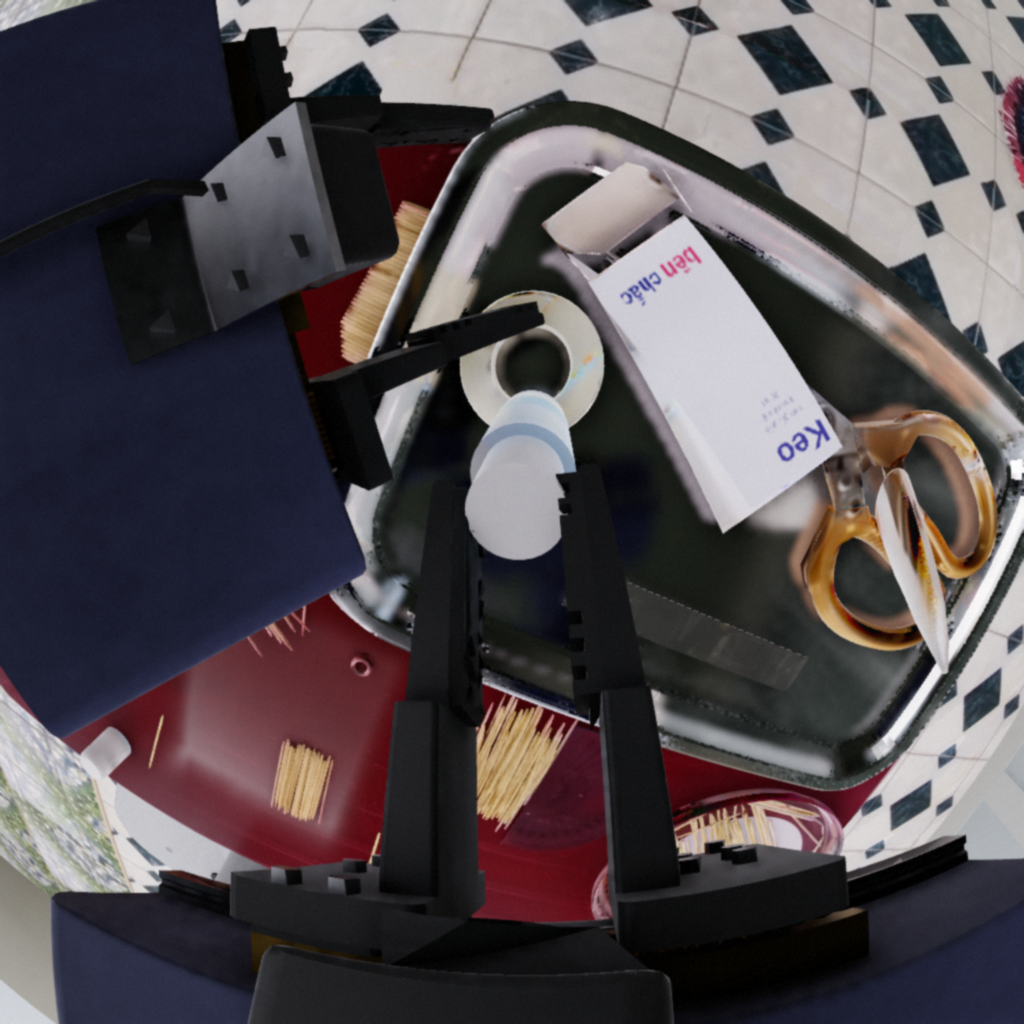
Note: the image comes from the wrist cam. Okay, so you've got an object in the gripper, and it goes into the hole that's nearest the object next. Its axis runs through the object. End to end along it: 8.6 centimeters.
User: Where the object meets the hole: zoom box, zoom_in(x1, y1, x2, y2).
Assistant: zoom_in(360, 270, 680, 590)
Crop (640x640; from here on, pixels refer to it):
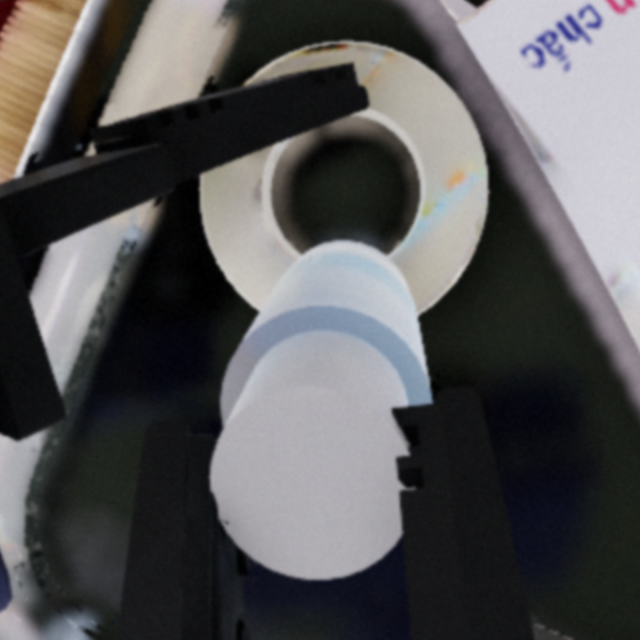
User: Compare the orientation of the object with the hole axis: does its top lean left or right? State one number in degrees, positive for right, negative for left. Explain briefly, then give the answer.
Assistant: Bottom at (345, 305)
50 mm back along its center line: (331, 379)
If it were straight, that would be at (336, 341)
The difference has a component of 5.5 px left
At about 8.89 px/mm, that's 5.5 / 8.89 = 0.6 mm
Its top leans asin(0.6 / 50) = 1° that way, so its bottom points right
=> -1
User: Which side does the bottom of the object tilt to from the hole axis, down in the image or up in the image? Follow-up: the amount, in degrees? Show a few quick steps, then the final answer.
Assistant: Bottom at (345, 305)
50 mm back along its center line: (331, 379)
If it were straight, that would be at (336, 341)
The difference has a component of 38.4 px down in the image
At about 8.8 px/mm, that's 38.4 / 8.8 = 4.4 mm
Its top leans asin(4.4 / 50) = 5° that way, so its bottom points up in the image
=> 5° up
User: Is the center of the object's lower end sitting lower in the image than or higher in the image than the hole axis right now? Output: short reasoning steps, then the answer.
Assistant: Bottom at (345, 305), hole at (342, 188)
Gap along the axis ≈ 4.2 mm
Pushed straight in, it lands at (345, 303)
Its miss has a component of 115.4 px down in the image
Scale that way ≈ 6.11 px/mm
Offset = 115.4 / 6.11 = 18.9 mm
=> lower
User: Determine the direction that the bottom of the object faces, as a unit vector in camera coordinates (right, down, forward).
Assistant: [0.07, -0.33, 0.94]
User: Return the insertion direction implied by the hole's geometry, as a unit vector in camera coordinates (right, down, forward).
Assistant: [0.06, -0.25, 0.97]
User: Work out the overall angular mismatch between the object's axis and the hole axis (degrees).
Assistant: 5
